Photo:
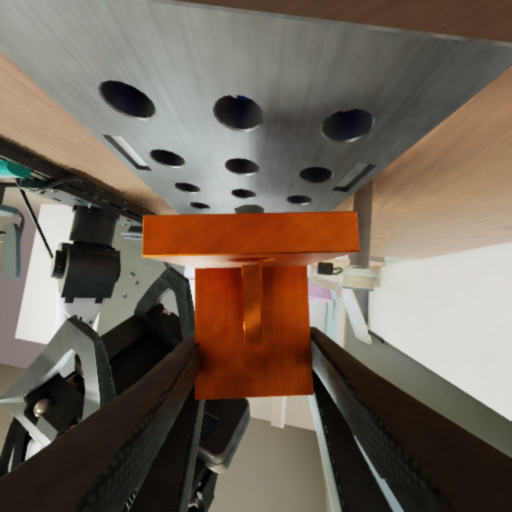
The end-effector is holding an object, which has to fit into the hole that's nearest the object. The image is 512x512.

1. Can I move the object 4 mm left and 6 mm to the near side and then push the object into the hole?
Not yet. Tilt the object's tail end 7 deg left, pivoting on its leading end. Then make that move, and push it straight in.

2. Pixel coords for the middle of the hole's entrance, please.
(242, 167)

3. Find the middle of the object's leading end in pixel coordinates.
(249, 208)

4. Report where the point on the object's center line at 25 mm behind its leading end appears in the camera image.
(251, 281)

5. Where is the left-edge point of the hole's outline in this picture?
(225, 165)

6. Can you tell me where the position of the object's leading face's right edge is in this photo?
(264, 208)

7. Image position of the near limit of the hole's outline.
(242, 159)

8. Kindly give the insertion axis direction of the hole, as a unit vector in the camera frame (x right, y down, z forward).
[0.10, -0.99, 0.10]

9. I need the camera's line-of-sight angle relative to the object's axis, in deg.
72

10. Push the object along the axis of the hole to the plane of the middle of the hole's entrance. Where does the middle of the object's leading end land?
(253, 177)

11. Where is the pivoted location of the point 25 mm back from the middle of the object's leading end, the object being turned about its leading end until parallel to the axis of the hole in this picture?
(242, 280)
